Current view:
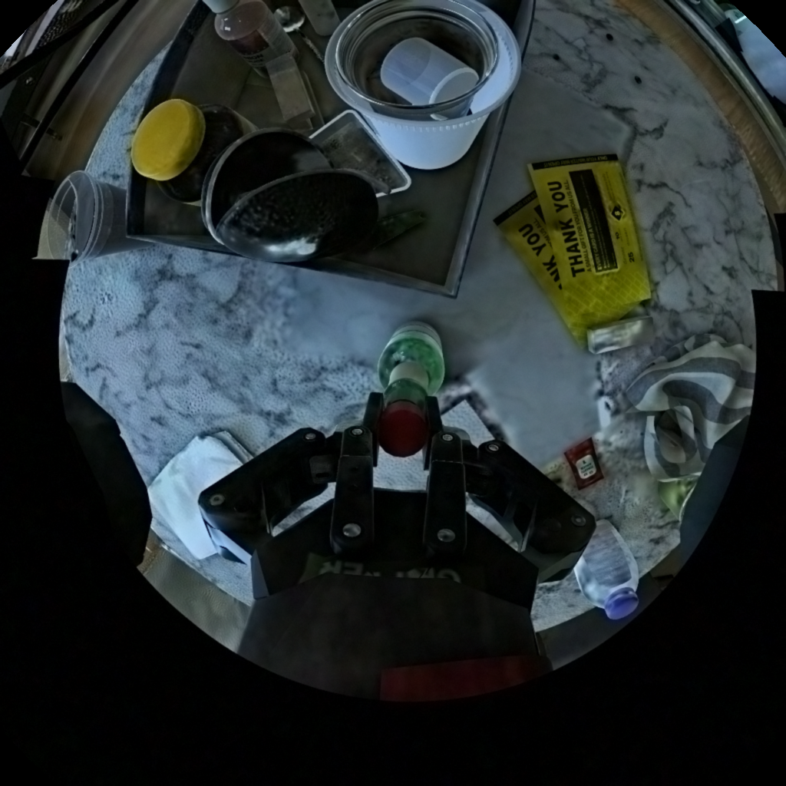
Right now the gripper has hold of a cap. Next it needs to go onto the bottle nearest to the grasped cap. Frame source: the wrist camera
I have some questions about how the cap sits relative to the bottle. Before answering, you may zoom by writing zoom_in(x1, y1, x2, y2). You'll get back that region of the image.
zoom_in(360, 370, 460, 470)
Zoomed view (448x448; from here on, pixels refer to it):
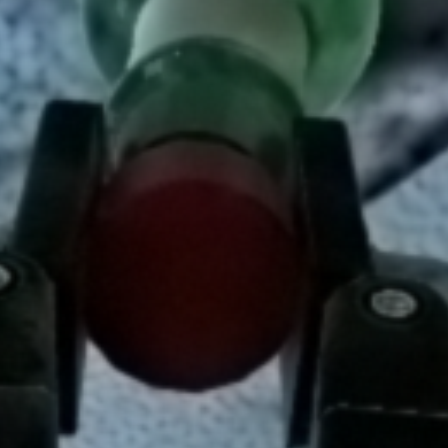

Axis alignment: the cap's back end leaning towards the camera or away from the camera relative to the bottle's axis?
towards

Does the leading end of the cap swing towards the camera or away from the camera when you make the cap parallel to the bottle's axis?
towards

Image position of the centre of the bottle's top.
[194, 205]

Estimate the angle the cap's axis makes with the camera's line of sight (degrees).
20

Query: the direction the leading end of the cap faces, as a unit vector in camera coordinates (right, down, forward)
[0.04, -0.26, 0.96]

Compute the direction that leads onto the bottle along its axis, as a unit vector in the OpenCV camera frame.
[0.10, -0.33, 0.94]

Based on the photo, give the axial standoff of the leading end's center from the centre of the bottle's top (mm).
1.6

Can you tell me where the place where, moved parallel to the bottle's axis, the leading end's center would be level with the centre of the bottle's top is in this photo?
[191, 234]

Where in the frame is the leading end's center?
[190, 239]

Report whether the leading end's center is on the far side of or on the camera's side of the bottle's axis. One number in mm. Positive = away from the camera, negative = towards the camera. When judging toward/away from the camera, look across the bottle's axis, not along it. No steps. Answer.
+3.5

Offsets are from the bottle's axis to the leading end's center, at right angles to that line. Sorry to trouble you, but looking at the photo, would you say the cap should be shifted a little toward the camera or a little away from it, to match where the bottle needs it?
toward

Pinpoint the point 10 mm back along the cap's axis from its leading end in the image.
[189, 272]

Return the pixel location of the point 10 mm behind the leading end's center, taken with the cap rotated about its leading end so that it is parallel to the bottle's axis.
[183, 278]

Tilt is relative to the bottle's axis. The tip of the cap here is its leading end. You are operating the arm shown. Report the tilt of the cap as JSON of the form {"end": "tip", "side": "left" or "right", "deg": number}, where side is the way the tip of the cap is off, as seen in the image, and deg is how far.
{"end": "tip", "side": "left", "deg": 3}
